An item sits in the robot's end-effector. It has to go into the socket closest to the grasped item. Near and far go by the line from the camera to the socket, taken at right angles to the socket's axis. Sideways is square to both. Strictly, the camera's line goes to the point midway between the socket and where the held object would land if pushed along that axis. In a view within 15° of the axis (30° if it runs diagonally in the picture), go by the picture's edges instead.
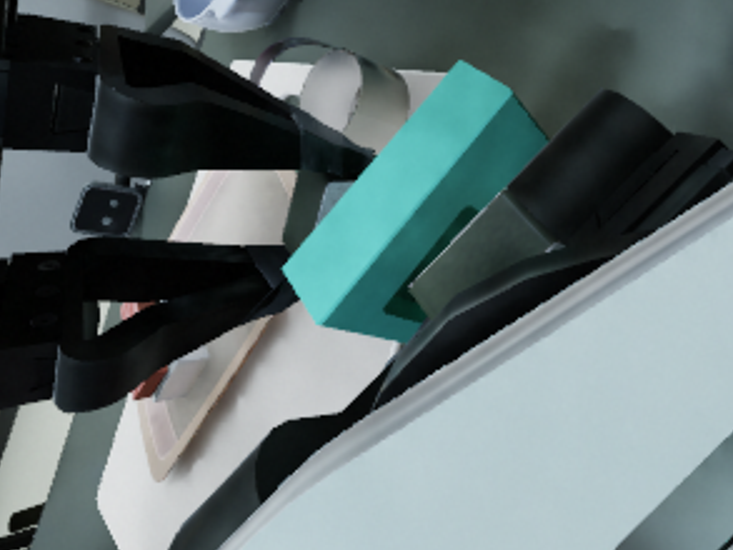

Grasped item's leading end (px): [478, 241]
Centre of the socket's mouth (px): [458, 272]
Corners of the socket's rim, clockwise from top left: [467, 203], [521, 242], [451, 331], [379, 312]
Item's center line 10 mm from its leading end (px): [500, 266]
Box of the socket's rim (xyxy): [379, 203, 521, 331]
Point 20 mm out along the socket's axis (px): [498, 314]
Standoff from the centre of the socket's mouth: 0.0083 m
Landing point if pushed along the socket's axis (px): [461, 225]
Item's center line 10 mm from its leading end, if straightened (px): [500, 262]
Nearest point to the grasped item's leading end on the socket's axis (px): [474, 289]
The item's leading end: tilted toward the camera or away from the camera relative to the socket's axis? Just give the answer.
Toward
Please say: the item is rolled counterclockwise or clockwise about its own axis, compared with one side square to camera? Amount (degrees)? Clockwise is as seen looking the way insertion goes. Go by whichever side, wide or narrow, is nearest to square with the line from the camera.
Counterclockwise, 12 deg
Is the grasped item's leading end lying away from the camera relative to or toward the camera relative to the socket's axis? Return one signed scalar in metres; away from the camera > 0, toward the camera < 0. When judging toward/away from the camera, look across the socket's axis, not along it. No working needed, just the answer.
-0.0173
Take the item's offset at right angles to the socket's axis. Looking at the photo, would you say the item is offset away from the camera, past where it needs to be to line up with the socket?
No
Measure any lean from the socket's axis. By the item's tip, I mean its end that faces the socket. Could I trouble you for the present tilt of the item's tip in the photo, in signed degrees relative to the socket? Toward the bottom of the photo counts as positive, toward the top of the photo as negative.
-5°
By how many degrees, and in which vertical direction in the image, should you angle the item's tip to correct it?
5° down
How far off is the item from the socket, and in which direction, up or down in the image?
10.8 mm up
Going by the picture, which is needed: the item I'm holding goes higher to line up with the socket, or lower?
lower
